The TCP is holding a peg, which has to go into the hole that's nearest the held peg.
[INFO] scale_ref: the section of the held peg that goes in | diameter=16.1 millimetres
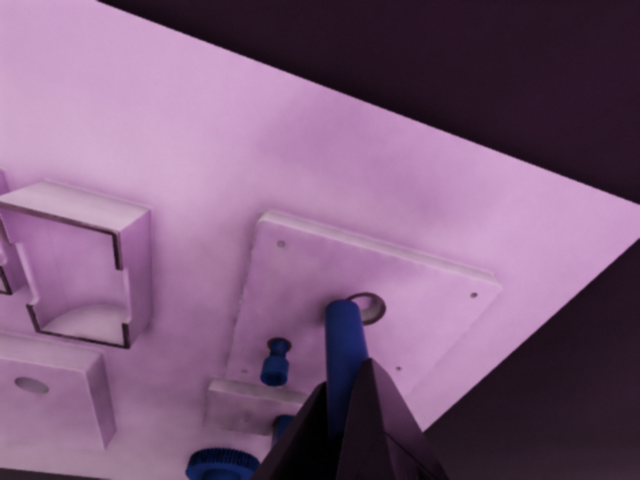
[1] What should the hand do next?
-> Move the peg 10 mm right and 6 mm to the far side. Then slide it straight in.
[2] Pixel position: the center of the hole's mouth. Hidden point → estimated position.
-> [362, 309]
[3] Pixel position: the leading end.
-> [341, 311]
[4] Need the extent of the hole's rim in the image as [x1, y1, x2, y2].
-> [344, 296, 380, 322]
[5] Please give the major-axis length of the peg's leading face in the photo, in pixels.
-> 36 px
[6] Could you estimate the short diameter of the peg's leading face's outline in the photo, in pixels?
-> 25 px
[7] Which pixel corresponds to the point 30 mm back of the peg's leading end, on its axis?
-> [349, 376]
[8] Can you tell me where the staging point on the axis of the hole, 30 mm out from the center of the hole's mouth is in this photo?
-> [374, 369]
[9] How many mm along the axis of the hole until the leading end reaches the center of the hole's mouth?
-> 5 mm
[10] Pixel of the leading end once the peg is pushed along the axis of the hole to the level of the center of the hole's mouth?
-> [341, 302]
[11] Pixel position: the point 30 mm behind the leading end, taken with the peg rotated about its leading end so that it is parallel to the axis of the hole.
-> [348, 376]
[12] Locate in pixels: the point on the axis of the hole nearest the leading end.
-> [364, 318]
